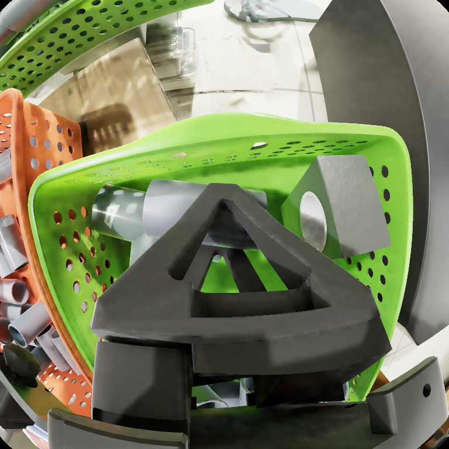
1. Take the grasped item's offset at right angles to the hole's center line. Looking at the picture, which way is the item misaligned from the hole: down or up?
Up
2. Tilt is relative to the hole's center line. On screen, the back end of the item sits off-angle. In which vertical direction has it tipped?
Up
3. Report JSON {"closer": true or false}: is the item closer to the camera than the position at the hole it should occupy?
{"closer": true}
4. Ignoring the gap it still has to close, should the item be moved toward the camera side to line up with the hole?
No
